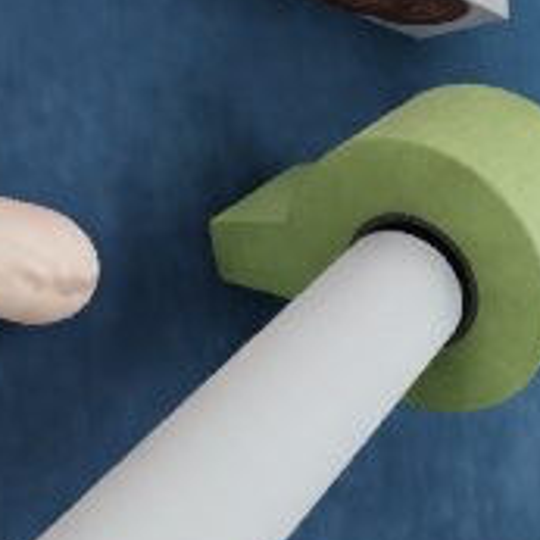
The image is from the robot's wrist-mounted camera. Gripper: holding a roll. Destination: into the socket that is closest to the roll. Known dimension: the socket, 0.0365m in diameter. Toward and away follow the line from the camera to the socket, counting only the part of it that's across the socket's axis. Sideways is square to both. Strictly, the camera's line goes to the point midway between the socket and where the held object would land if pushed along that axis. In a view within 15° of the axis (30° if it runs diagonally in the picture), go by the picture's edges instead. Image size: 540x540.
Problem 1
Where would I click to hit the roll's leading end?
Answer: [400, 291]
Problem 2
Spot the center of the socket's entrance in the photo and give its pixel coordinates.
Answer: [411, 282]
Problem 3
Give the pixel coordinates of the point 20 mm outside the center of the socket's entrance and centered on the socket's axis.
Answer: [373, 316]
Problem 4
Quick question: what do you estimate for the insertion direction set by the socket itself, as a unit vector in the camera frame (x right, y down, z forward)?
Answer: [0.57, -0.50, 0.65]
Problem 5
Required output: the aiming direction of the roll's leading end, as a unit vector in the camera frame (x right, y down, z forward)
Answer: [0.49, -0.50, 0.72]
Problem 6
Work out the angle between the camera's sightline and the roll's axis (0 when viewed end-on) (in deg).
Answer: 36
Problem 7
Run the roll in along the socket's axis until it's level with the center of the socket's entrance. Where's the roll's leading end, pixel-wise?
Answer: [409, 284]
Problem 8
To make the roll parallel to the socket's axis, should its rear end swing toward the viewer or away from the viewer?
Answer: away
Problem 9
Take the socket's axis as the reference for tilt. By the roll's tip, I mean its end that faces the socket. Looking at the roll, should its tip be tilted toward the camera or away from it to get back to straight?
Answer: toward
